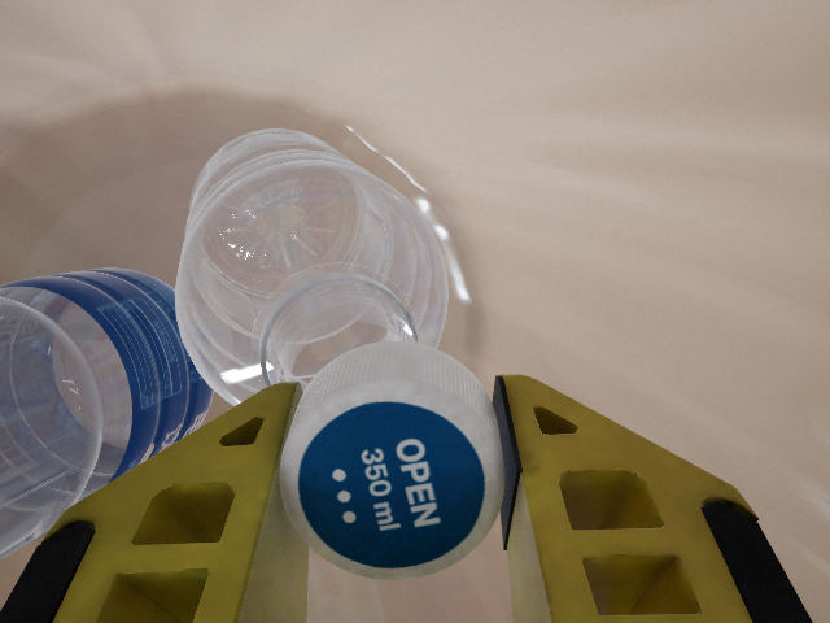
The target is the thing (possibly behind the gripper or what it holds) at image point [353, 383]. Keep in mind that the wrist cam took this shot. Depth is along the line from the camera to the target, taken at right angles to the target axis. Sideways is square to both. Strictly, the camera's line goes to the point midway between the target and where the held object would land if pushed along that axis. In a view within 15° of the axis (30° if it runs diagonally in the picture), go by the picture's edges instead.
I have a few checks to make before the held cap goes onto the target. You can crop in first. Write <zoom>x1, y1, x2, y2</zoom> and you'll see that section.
<zoom>220, 260, 540, 580</zoom>
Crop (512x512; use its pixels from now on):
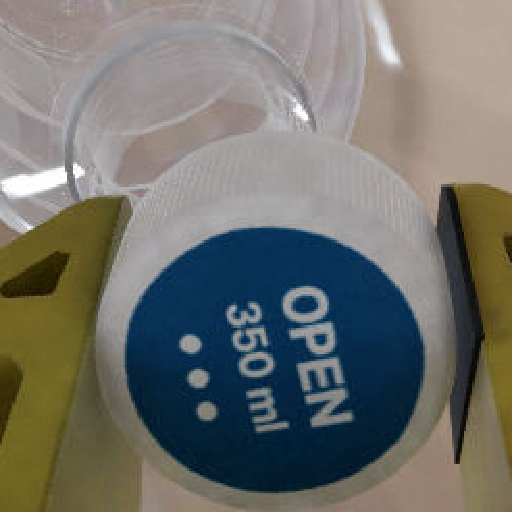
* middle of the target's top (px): x=213, y=197
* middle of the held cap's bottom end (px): x=281, y=282
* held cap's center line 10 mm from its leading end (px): x=277, y=336
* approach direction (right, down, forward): [-0.25, -0.31, 0.92]
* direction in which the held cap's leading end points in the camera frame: [0.01, -0.29, 0.96]
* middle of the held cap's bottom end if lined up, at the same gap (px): x=252, y=283
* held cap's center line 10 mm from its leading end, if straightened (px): x=308, y=336
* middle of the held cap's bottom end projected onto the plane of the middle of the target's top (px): x=239, y=197
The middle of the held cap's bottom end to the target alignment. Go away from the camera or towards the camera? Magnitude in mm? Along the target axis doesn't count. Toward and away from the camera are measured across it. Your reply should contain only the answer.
towards, 1.3 mm
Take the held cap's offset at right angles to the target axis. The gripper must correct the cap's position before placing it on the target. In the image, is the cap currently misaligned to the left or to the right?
To the right
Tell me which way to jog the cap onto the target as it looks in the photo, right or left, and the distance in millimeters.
Left, 2.4 millimeters
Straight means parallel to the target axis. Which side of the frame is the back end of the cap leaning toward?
Left
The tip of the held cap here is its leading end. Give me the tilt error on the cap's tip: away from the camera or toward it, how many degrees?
Away from the camera, 7°
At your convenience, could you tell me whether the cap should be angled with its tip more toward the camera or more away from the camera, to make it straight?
Toward
